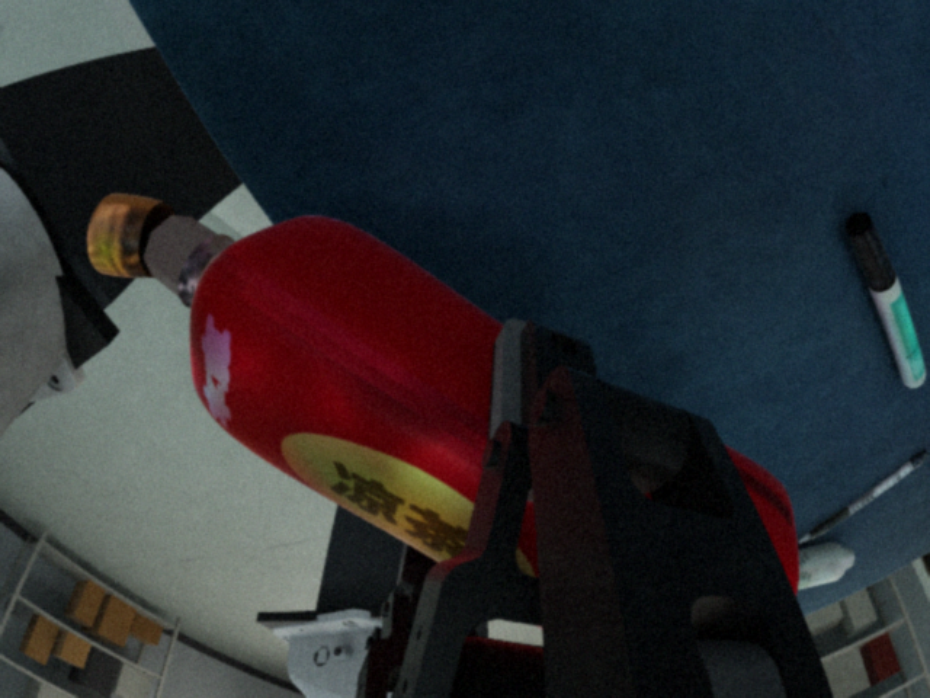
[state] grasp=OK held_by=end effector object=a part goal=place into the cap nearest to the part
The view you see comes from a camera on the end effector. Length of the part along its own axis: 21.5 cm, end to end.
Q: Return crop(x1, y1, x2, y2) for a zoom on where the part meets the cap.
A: crop(110, 130, 420, 440)
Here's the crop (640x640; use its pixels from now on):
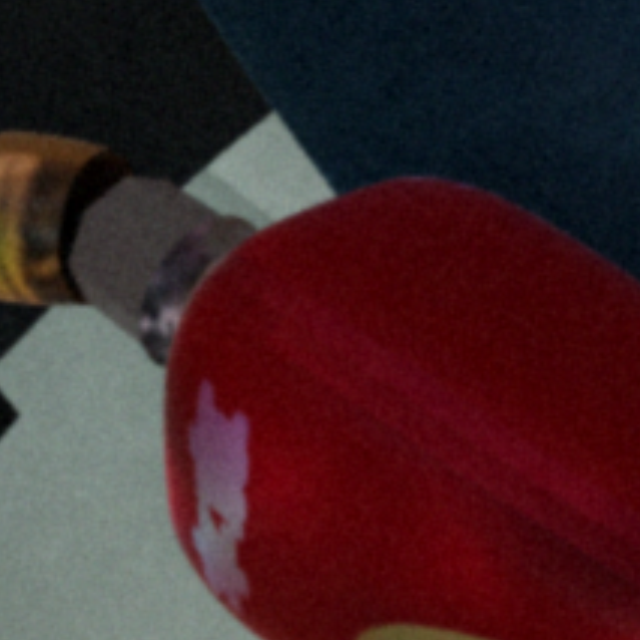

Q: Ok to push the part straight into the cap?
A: Not yet. Tilt the part's back end 18 deg up in the image and 17 deg away from the camera, pivoting on its leading end. Move the part 1.4 mm up in the image. Then push it straight in.

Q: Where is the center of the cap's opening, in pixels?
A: [100, 227]

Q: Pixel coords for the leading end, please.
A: [125, 239]

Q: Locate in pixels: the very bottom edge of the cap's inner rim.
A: [88, 301]

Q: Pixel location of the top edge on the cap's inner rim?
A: [114, 154]

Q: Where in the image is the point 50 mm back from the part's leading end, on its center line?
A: [320, 377]

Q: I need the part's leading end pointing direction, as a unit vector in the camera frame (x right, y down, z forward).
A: [-0.85, -0.51, 0.13]

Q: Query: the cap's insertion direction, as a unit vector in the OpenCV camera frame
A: [-0.98, -0.18, -0.12]

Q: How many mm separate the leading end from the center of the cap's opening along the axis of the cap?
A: 6.3 mm

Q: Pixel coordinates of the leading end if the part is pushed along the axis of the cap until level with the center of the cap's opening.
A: [96, 235]

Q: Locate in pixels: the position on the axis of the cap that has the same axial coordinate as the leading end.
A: [128, 231]
